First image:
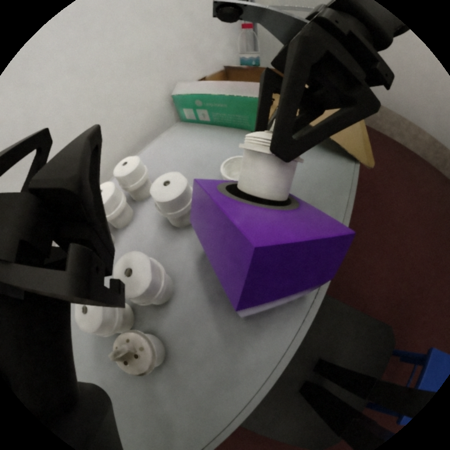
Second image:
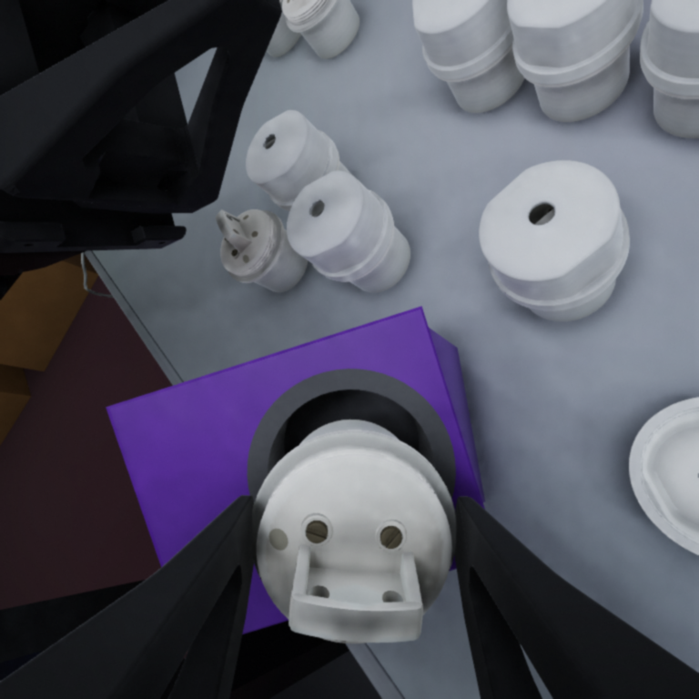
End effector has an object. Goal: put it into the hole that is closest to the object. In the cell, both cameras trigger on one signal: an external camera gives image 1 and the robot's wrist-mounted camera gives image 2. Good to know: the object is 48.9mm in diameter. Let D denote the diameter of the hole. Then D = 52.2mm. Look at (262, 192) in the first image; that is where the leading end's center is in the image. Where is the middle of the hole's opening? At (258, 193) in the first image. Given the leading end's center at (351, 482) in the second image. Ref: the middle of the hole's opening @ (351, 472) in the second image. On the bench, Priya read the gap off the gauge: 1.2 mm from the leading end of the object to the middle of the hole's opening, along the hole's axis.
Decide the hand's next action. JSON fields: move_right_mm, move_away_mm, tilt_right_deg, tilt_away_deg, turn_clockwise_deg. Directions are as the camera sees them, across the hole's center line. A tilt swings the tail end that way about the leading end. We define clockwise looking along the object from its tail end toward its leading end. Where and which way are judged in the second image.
{"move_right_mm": 0.0, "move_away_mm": -2.6, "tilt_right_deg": -1, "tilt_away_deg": -1, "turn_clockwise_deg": 0}
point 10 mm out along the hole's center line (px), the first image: (261, 180)
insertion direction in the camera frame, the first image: [-0.15, 0.89, 0.44]
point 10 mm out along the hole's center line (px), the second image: (351, 484)
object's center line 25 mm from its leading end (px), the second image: (352, 519)
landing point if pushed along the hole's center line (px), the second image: (351, 480)
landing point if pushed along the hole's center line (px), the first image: (262, 193)

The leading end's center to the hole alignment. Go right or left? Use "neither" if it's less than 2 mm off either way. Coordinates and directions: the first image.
left

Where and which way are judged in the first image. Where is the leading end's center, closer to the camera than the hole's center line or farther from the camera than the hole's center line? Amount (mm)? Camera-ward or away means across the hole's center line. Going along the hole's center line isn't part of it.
1 mm farther
